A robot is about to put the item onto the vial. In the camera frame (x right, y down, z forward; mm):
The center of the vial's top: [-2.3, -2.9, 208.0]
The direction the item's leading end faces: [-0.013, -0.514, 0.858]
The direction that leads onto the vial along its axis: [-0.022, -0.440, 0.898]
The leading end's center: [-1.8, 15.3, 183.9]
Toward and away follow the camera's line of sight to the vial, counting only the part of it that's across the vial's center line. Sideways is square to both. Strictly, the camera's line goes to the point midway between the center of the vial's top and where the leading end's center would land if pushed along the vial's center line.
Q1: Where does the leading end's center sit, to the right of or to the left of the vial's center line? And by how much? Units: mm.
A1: 0 mm
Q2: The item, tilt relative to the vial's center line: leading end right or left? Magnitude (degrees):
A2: Right, 1°
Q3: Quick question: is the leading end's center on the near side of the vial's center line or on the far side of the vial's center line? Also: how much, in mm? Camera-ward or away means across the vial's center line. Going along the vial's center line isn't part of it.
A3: Far side, 6 mm
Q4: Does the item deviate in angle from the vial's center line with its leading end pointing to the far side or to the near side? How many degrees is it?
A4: Near side, 5°
